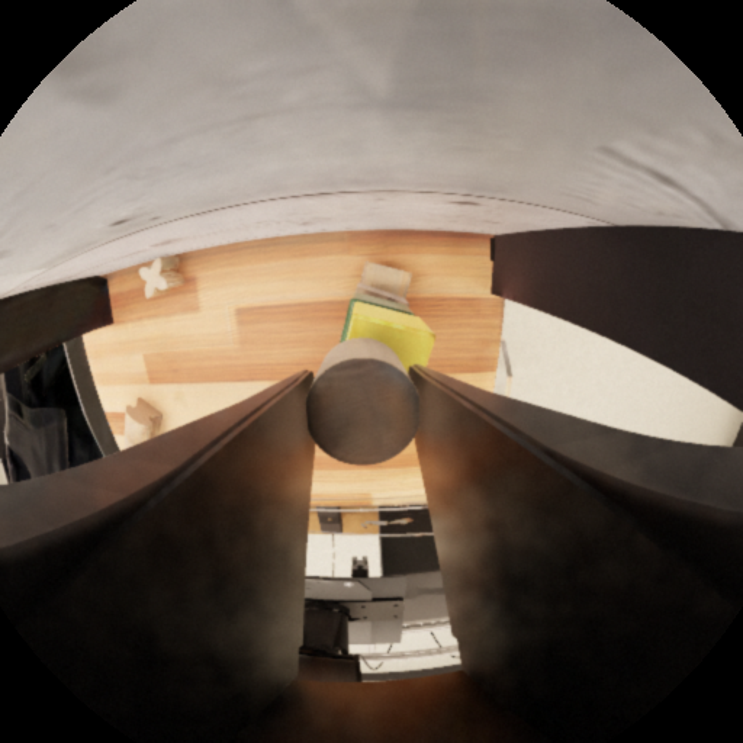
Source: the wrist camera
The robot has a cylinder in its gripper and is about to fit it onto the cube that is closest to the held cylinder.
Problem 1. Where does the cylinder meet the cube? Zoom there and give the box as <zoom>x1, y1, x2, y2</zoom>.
<zoom>220, 280, 460, 520</zoom>
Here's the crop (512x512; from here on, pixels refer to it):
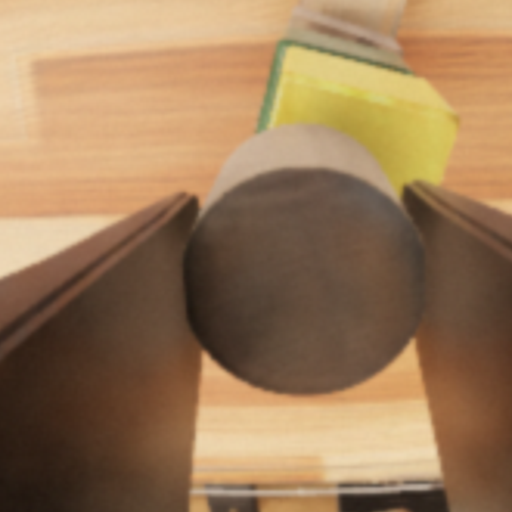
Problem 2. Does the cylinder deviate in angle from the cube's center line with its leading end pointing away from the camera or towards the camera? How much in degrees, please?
away, 6°
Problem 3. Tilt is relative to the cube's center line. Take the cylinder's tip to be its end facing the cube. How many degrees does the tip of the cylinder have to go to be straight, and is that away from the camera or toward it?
6°, toward the camera
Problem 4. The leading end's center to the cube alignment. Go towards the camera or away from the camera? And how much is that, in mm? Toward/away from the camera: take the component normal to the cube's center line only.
towards, 4 mm
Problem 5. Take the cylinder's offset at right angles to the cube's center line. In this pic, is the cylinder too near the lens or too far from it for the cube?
Too far
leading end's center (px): (301, 212)
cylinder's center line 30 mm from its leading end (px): (304, 290)
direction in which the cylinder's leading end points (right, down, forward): [-0.04, -0.26, 0.96]
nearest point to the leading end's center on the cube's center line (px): (350, 187)
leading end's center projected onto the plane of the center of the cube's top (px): (301, 207)
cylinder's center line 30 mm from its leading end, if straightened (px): (299, 315)
